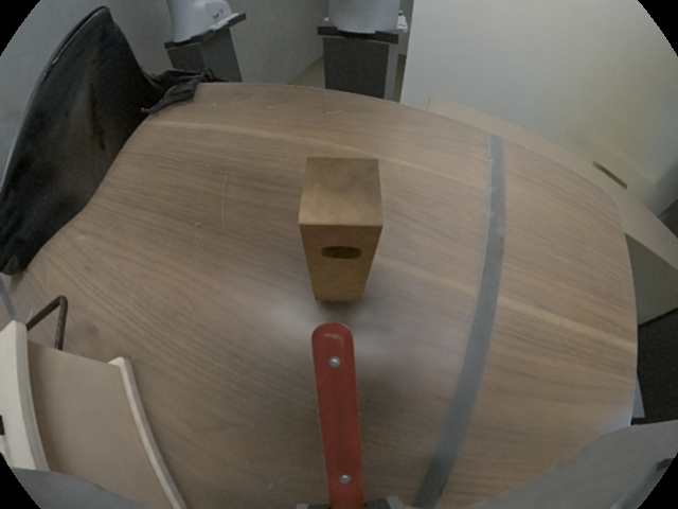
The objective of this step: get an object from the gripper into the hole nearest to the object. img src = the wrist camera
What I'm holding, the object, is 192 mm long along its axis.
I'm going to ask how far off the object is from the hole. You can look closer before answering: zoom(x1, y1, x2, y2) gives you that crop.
zoom(160, 180, 460, 480)
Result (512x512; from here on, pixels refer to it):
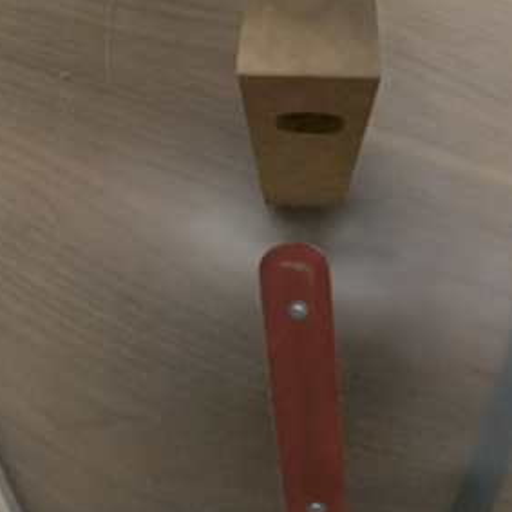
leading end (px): (292, 243)
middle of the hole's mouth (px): (309, 123)
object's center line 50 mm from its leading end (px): (308, 445)
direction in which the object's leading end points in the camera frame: [-0.08, -0.90, 0.43]
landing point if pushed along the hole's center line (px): (295, 132)

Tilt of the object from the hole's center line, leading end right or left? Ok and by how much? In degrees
left, 6°

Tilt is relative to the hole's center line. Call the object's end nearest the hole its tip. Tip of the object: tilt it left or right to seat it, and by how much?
Right by 6°

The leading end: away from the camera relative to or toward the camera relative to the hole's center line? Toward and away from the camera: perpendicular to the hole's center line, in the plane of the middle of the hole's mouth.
away

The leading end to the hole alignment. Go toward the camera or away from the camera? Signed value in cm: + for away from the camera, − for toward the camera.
-0.6

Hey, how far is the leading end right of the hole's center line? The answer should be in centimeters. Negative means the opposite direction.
-0.4

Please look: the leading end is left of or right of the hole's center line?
left
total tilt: 6°
